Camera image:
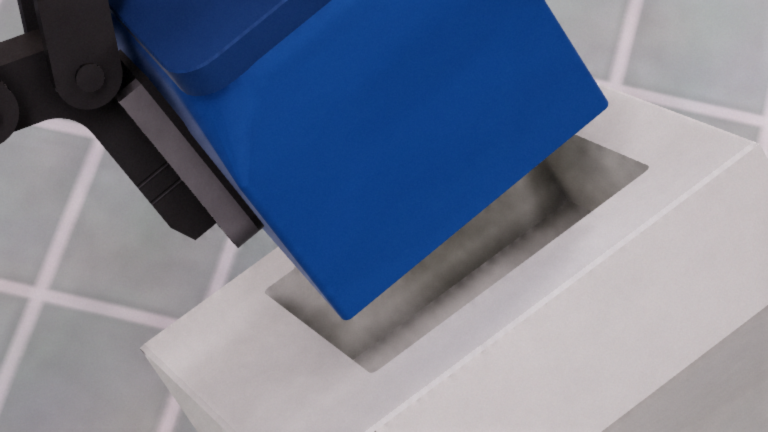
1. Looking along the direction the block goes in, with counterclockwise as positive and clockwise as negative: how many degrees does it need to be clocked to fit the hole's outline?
4°

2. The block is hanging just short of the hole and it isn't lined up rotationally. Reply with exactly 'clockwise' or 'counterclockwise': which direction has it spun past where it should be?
clockwise

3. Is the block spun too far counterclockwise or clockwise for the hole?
Clockwise

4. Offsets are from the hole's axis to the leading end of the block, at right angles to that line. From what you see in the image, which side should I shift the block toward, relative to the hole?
The left

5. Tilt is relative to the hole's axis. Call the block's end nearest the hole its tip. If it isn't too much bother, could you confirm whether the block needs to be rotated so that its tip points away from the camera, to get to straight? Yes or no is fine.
No

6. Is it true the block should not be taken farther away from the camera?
No

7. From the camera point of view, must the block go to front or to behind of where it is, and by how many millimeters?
To behind, 4 mm
